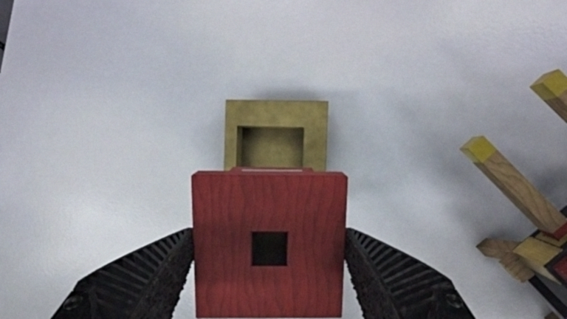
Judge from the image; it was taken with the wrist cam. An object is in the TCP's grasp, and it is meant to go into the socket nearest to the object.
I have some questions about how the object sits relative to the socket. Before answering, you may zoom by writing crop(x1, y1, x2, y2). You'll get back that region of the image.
crop(190, 90, 400, 300)
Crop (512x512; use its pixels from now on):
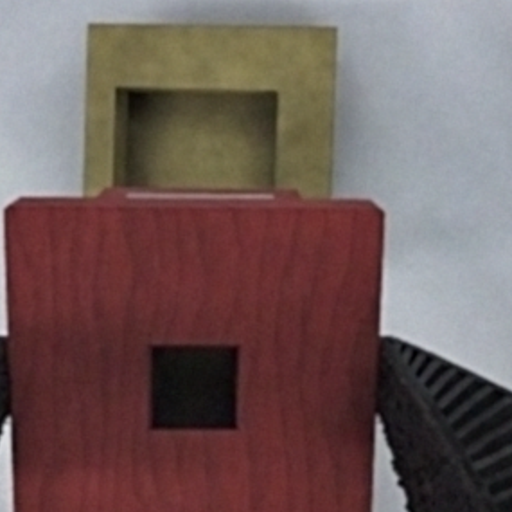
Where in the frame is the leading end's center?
[200, 282]
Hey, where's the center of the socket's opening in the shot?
[193, 171]
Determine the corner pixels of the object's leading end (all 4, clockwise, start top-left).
[103, 187], [298, 188], [293, 373], [105, 373]
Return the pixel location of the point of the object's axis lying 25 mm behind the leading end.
[198, 312]
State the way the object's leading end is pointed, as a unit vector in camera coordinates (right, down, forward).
[-0.02, -0.14, 0.99]
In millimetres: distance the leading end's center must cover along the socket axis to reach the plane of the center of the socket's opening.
Hard to tell from nearly end-on: about 22 to 48 mm. A look from the side would settle it.
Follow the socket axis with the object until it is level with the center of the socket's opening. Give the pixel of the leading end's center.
[218, 260]
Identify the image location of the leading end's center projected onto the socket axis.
[170, 175]
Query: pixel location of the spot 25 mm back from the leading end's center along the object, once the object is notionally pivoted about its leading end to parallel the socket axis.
[185, 300]
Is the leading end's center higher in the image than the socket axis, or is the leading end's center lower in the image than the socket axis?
lower
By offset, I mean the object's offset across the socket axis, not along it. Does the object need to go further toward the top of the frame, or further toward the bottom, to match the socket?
Further toward the top
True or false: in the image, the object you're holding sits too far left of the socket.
False
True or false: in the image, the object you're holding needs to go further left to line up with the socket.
True
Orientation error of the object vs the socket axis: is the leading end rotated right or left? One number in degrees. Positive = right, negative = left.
-7
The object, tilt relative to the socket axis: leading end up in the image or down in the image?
up
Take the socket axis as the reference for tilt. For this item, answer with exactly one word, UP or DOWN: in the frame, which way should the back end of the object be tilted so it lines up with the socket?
UP
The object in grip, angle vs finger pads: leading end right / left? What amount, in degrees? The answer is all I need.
0°
